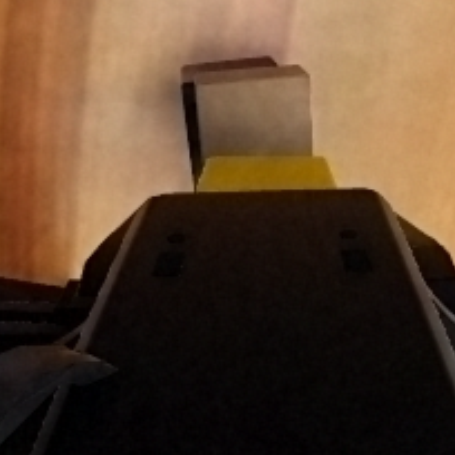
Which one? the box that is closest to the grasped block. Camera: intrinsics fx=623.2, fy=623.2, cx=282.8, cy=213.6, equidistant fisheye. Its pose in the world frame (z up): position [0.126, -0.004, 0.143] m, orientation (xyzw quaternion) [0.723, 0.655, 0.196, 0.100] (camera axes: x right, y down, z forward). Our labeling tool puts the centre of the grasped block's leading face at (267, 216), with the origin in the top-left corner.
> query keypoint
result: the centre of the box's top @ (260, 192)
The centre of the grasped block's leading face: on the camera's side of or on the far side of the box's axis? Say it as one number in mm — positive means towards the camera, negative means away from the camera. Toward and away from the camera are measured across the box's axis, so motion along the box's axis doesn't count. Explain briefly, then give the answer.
Leading end at (267, 216), box at (260, 192)
Gap along the axis ≈ 14.8 mm
Pushed straight on, it lands at (259, 192)
Its miss has a component of 0.2 px away from the camera
Scale that way ≈ 3.58 px/mm
Offset = 0.2 / 3.58 = 0.1 mm
Final answer: -0.1

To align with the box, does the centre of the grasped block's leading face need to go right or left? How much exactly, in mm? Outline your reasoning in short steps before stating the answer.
Leading end at (267, 216), box at (260, 192)
Gap along the axis ≈ 14.8 mm
Pushed straight on, it lands at (259, 192)
Its miss has a component of 0.6 px left
Scale that way ≈ 3.89 px/mm
Offset = 0.6 / 3.89 = 0.2 mm
Final answer: Right, 0.2 mm

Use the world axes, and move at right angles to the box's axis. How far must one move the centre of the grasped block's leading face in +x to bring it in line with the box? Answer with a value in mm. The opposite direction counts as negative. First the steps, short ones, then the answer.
Move right ≈ 0.2 mm, along [-0.20, 0.98, 0.00]
Move away from the camera ≈ -0.1 mm, along [0.98, 0.20, 0.00]
x: 0.2 × -0.2 + -0.1 × 0.98 = -0.1 mm
Final answer: -0.1

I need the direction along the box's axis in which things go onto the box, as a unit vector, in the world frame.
[0.00, 0.00, -1.00]

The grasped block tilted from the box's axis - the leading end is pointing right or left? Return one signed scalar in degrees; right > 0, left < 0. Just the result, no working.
5

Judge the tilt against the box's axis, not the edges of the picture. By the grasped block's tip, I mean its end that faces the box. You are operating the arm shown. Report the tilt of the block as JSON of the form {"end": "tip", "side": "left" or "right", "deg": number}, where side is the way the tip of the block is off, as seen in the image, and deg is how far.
{"end": "tip", "side": "right", "deg": 5}

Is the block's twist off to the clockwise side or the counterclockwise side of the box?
clockwise

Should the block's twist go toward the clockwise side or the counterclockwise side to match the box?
counterclockwise

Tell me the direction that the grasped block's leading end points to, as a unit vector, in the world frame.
[0.11, 0.12, -0.99]

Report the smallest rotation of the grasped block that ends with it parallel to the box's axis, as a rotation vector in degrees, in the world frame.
[-7, 6, 0]

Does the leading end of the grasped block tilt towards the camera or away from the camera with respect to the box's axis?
Away

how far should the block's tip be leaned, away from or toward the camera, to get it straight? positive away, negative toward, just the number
-7°

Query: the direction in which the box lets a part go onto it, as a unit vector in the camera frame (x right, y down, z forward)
[-0.15, -0.40, 0.90]

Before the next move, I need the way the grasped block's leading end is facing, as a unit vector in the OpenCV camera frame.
[-0.03, -0.31, 0.95]
